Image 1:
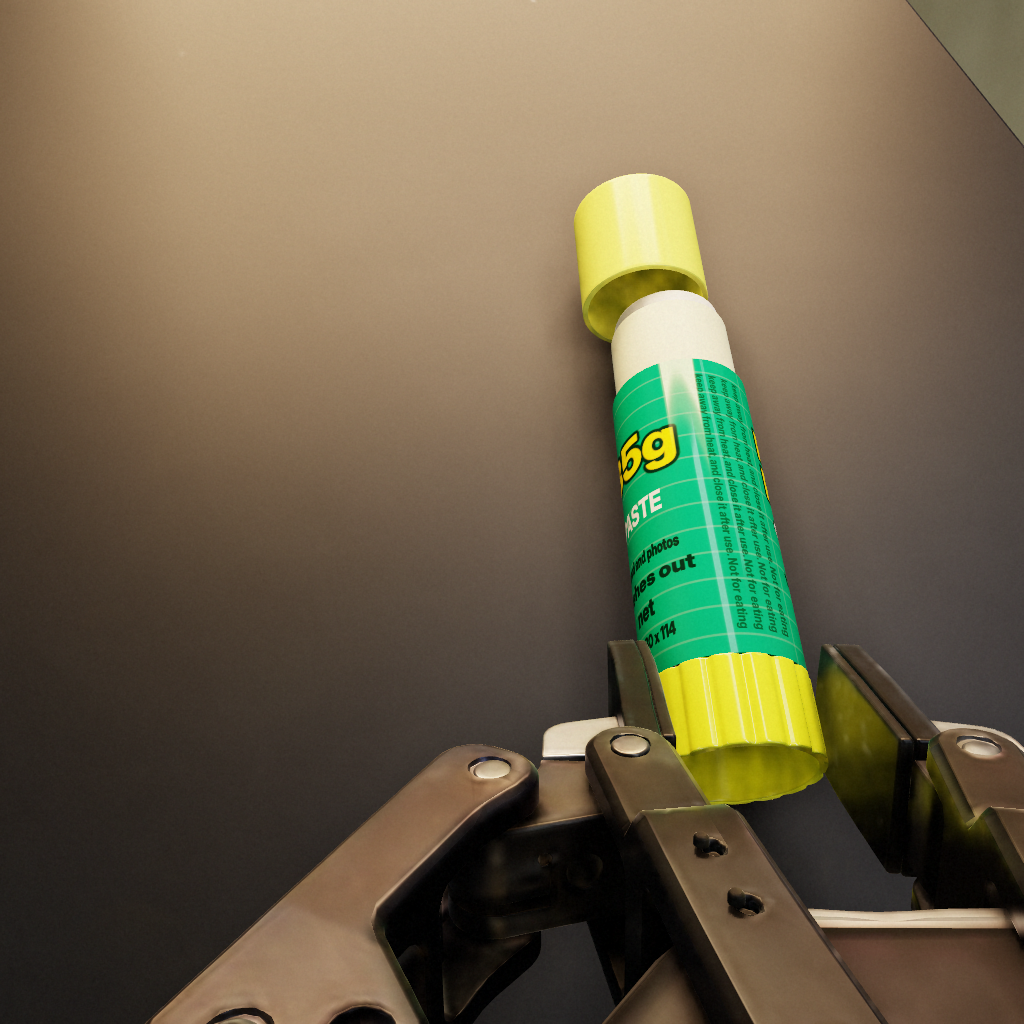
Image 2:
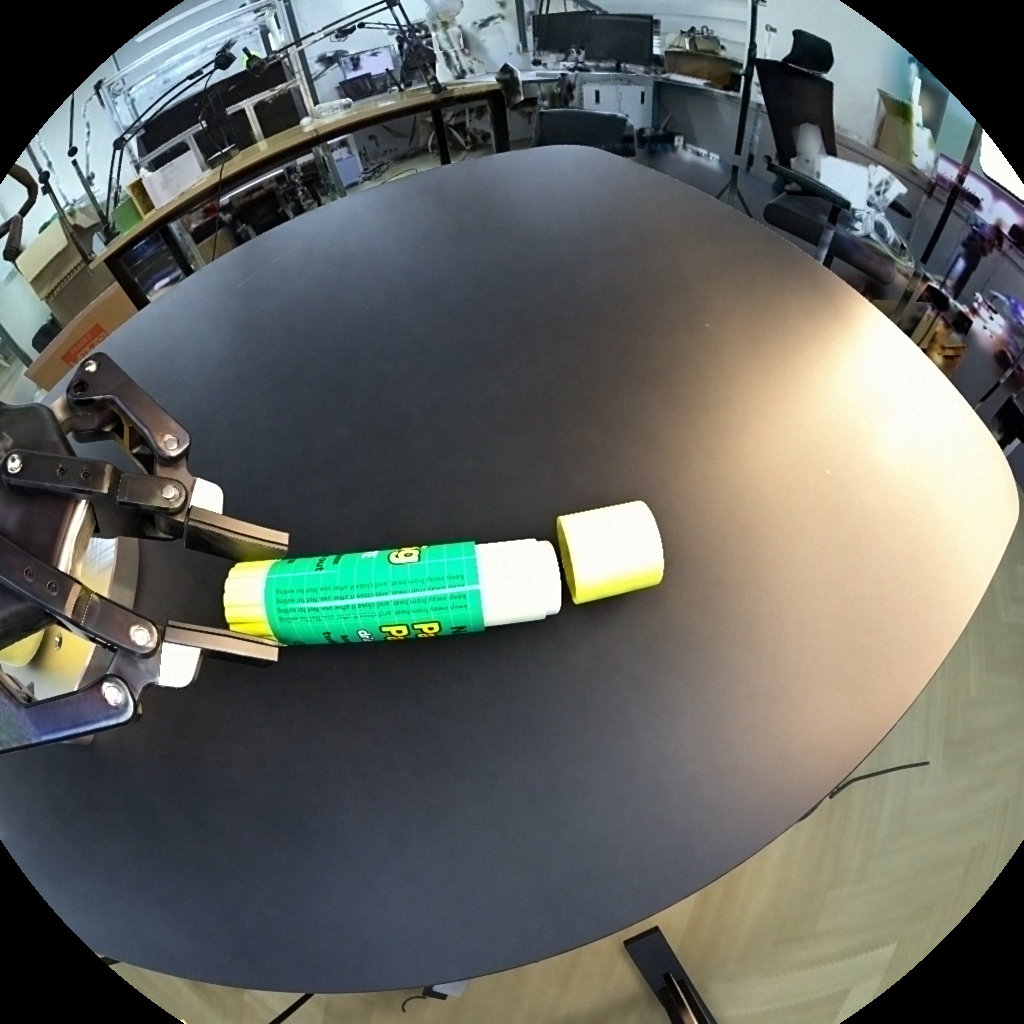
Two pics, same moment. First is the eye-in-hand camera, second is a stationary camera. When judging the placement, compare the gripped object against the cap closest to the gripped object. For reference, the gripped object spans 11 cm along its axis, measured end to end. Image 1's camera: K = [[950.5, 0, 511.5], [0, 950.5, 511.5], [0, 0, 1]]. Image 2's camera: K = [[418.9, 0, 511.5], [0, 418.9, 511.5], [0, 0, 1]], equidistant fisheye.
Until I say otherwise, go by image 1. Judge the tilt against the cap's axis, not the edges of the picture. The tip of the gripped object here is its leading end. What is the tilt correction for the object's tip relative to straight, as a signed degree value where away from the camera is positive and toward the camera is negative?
-9°
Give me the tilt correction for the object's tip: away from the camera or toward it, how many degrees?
Toward the camera, 9°
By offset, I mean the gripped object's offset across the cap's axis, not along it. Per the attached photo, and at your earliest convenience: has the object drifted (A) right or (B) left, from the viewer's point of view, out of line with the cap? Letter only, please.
A
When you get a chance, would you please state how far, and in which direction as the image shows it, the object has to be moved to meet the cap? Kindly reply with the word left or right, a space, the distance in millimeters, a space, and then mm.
left 4.1 mm
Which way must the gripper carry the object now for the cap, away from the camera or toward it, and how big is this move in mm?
Toward the camera, 1.7 mm.
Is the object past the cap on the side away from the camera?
Yes
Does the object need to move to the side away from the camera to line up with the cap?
No
